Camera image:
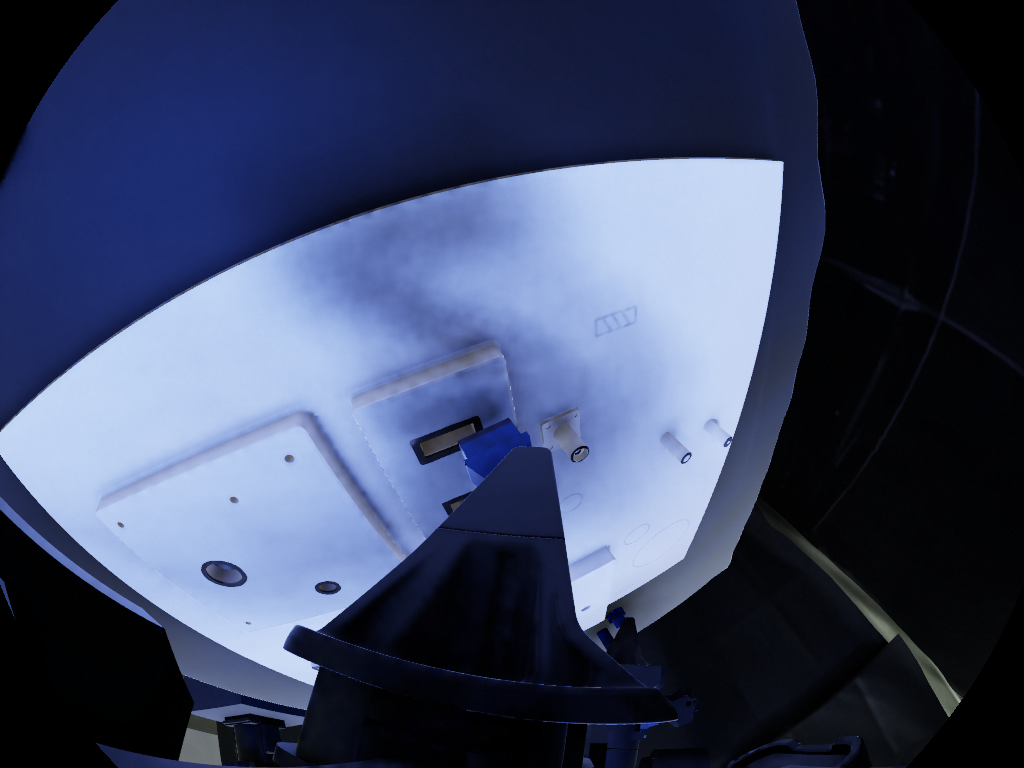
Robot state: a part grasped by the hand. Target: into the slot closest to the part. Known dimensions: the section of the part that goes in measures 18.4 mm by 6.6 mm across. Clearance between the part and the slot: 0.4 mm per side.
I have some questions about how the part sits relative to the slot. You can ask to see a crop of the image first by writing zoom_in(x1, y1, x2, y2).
zoom_in(420, 270, 640, 490)
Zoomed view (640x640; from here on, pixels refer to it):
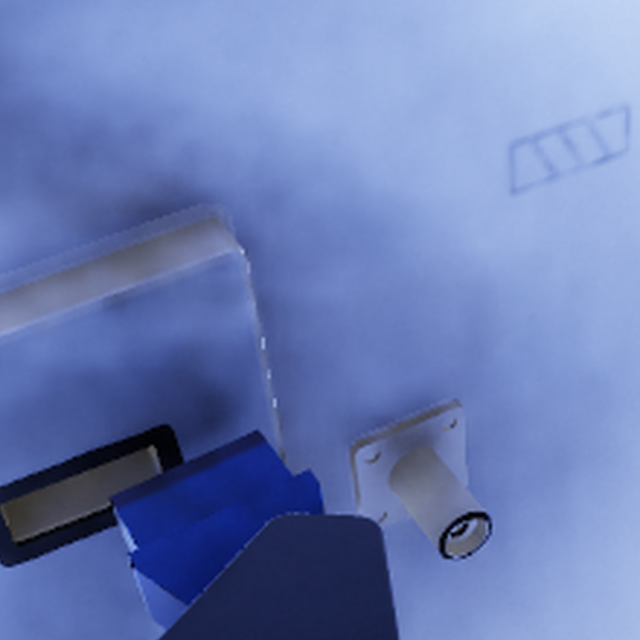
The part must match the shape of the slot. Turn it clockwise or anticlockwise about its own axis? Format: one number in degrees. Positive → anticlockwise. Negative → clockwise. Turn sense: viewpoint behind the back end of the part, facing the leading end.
0
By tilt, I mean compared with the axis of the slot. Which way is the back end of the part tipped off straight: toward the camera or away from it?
The back end is tipped away from the camera.
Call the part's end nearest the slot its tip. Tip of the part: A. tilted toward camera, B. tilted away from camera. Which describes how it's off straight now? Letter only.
A
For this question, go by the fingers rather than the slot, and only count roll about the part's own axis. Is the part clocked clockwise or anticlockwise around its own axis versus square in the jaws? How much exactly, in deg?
0°
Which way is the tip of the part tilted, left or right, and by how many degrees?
Left, 3 degrees
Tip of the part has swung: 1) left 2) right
1
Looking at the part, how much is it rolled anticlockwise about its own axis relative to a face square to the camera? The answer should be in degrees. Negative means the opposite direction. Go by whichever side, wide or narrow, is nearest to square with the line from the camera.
-12
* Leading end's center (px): (190, 482)
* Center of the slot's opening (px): (85, 497)
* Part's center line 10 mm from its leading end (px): (228, 542)
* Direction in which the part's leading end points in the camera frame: [-0.45, -0.55, 0.70]
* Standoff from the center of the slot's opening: 5.7 mm
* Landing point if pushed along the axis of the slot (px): (173, 452)
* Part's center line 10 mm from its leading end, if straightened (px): (222, 539)
